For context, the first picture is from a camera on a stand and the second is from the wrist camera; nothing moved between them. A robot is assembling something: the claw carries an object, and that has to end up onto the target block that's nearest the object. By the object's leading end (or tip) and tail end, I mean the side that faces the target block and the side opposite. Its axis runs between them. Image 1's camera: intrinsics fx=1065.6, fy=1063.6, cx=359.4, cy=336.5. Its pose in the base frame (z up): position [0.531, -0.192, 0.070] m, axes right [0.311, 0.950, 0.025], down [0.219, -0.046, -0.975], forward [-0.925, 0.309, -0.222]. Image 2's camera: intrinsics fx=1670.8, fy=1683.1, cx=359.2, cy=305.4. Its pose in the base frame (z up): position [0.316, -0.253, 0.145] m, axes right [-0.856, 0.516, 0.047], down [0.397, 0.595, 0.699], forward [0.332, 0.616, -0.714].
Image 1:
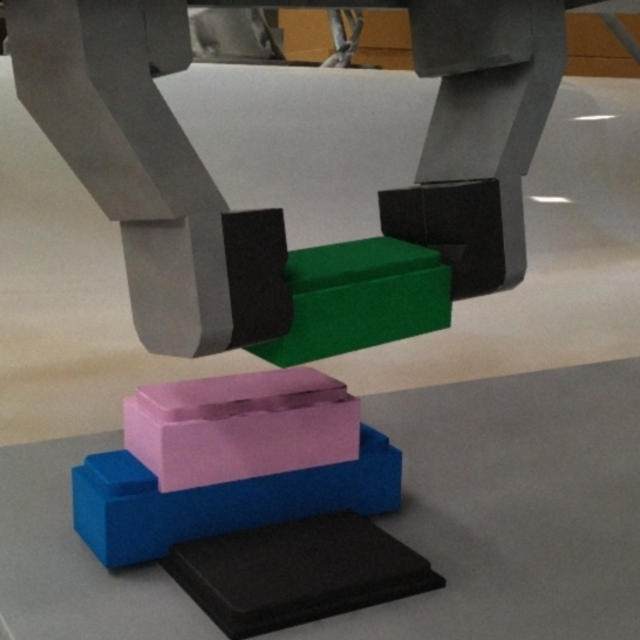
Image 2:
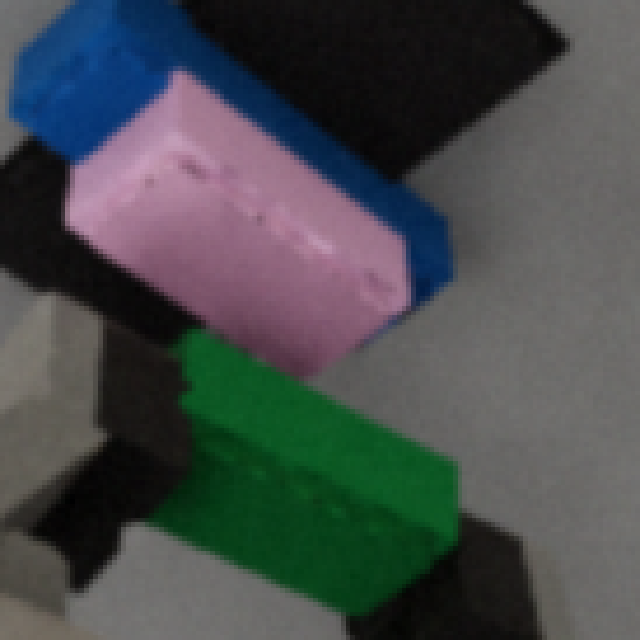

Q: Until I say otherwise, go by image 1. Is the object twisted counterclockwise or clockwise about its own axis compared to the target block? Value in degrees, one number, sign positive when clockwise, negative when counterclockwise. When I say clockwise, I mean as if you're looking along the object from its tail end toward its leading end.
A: -10

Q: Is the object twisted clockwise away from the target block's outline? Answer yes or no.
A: No

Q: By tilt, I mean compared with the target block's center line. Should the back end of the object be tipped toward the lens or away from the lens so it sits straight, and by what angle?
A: Away from the lens, 6°

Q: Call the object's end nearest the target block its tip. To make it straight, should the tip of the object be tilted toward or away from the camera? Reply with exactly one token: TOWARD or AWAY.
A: TOWARD
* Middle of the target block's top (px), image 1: (243, 385)
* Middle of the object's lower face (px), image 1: (337, 332)
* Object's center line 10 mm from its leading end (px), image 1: (339, 267)
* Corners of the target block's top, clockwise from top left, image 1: (130, 386), (308, 364), (352, 385), (164, 410)
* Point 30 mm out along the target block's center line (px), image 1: (243, 185)
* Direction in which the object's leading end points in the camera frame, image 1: [-0.04, 0.95, 0.32]
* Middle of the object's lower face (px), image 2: (284, 438)
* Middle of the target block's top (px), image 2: (243, 280)
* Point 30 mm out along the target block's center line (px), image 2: (242, 526)
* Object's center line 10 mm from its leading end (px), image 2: (276, 521)
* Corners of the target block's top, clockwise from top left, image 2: (76, 239), (177, 155), (399, 319), (299, 388)
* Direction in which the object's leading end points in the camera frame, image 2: [0.05, -0.73, 0.69]
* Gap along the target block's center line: 9 mm
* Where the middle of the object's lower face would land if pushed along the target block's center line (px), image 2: (283, 375)
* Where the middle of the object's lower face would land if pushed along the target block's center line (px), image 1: (336, 387)

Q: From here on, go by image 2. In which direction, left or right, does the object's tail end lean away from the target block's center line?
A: Left

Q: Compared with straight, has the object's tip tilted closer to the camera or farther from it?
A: Closer to the camera.

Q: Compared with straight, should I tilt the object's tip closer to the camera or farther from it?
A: Farther from the camera.
